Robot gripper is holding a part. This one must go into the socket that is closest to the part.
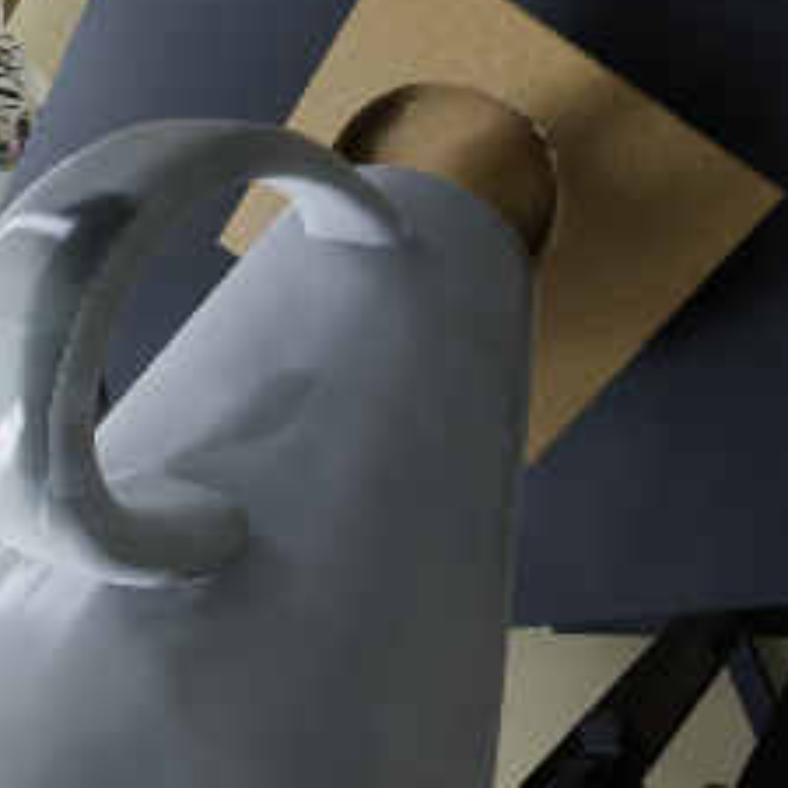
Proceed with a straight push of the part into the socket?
Not yet. Swing the part's tail end 8° right and 26° toward the top of the picture, pivoting on its leading end. Move the part 6 mm right and 15 mm toward the top of the picture. Then push it straight in.
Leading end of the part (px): (402, 278)
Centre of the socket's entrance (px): (435, 207)
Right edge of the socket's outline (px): (562, 211)
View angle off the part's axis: 44°
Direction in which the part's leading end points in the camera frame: [0.32, -0.64, 0.70]
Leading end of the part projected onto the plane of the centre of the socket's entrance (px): (415, 255)
